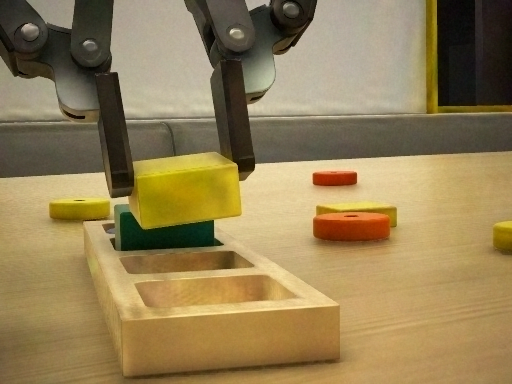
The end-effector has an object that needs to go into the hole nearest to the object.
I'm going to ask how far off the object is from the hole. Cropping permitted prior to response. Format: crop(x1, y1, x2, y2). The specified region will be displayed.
crop(40, 110, 270, 340)
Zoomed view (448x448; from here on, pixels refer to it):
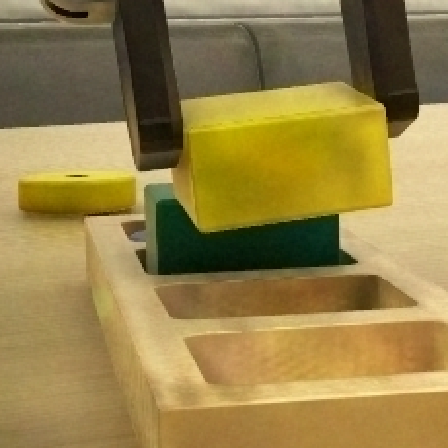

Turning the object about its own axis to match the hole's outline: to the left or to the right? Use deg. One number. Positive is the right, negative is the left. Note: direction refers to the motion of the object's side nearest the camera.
-1
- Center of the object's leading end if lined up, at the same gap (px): (278, 203)
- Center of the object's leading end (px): (280, 202)
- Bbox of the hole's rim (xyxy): [151, 272, 424, 321]
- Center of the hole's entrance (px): (281, 294)

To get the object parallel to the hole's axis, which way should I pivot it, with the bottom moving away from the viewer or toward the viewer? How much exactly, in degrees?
6° toward
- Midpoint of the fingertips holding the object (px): (277, 150)
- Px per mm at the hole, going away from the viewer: 0.9
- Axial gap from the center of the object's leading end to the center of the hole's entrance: 1.54 cm
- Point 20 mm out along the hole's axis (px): (277, 175)

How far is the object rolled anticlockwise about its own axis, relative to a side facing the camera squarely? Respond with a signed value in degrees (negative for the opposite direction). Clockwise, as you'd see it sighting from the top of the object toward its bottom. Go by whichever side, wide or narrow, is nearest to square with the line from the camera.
9

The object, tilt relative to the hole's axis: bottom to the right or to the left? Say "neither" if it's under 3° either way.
Right

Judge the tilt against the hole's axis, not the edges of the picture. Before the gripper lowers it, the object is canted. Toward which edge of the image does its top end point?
Left
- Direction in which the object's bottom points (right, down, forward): [0.09, 0.98, 0.18]
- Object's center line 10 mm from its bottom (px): (274, 143)
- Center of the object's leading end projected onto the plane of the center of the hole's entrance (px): (283, 294)
